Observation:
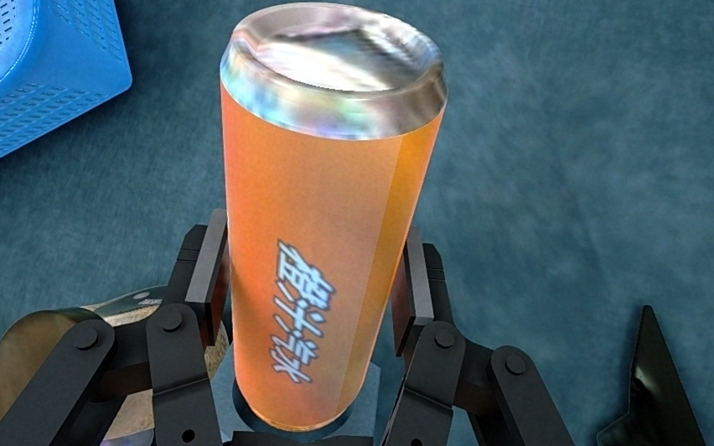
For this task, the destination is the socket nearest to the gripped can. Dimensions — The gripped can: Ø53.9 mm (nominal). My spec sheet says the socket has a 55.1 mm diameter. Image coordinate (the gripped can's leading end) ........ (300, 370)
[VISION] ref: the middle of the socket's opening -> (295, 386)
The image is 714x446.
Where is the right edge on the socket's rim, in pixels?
(357, 391)

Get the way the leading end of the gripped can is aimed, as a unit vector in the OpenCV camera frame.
[-0.14, 0.76, 0.64]

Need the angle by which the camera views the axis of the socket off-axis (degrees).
43°

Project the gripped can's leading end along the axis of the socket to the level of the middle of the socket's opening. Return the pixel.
(297, 393)

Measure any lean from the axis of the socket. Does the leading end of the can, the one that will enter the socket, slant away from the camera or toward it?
away

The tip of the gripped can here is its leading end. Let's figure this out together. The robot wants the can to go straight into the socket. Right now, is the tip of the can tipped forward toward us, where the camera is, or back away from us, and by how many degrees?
Back away from us, 16 degrees.

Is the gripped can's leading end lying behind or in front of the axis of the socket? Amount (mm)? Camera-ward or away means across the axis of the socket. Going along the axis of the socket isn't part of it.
in front, 3.7 mm

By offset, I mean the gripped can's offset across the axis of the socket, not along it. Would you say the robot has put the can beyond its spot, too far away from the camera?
No
